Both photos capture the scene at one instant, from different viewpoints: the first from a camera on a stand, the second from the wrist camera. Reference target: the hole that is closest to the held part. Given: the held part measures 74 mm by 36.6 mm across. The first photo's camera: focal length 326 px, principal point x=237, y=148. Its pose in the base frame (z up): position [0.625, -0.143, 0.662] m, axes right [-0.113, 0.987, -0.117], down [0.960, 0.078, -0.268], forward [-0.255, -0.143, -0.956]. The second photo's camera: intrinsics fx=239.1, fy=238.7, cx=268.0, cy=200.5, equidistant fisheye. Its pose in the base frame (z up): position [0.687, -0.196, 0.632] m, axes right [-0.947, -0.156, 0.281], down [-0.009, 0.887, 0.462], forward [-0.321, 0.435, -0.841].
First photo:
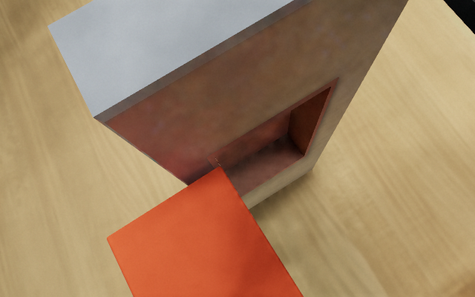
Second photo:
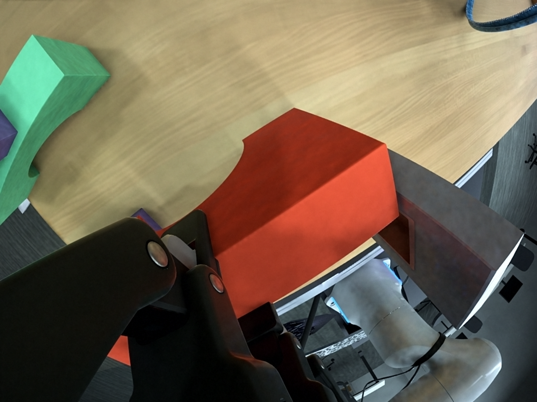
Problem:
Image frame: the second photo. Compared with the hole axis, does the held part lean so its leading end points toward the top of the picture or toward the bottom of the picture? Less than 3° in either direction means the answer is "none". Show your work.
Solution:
Leading end at x=340, y=151
50 mm back along its center line: x=252, y=209
If it were straight, that would be at x=251, y=207
The difference has a component of 1.8 px toward the bottom of the picture
At about 2.16 px/mm, that's 1.8 / 2.16 = 0.8 mm
Its tail end leans asin(0.8 / 50) = 1° that way, so its leading end points toward the top of the picture
Final answer: none
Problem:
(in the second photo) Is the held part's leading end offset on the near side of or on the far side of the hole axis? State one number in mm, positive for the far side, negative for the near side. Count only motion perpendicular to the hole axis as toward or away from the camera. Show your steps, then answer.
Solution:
The second photo: leading end at x=340, y=151, hole at x=364, y=205
The first photo: leading end at x=194, y=214, hole at x=272, y=156
Let g be the gap along the axis, d the offset away from the second photo's camera, and s the offset downward in the second photo
s ≈ -30.0 mm
In the second photo it looks -5.6 mm out along the axis: 0.95 g + 0.31 d + 0.04 s = -5.6
In the first photo it looks -37.0 mm across the axis (right is positive): 0.54 d + 0.84 s = -37.0
Solving: g = 2.5 mm, d = -21.9 mm
Final answer: -21.9
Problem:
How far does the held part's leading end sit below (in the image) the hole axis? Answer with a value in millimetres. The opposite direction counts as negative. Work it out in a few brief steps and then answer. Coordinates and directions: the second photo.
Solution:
Leading end at x=340, y=151, hole at x=364, y=205
Gap along the axis ≈ 2.2 mm
Pushed straight in, it lands at x=344, y=149
Its miss has a component of 57.9 px toward the top of the picture
Scale that way ≈ 1.93 px/mm
Offset = 57.9 / 1.93 = 30.0 mm
Final answer: -30.0
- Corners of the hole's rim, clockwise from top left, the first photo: x=214, y=157, x=331, y=85, x=304, y=156, x=239, y=196
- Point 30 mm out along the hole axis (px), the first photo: x=319, y=225
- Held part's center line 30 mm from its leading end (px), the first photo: x=235, y=287
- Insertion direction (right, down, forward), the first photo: [-0.52, -0.81, 0.29]
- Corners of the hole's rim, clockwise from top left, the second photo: x=323, y=155, x=408, y=219, x=409, y=264, x=339, y=197
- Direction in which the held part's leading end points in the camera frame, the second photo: [0.83, -0.55, -0.01]
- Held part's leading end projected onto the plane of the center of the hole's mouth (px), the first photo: x=191, y=209
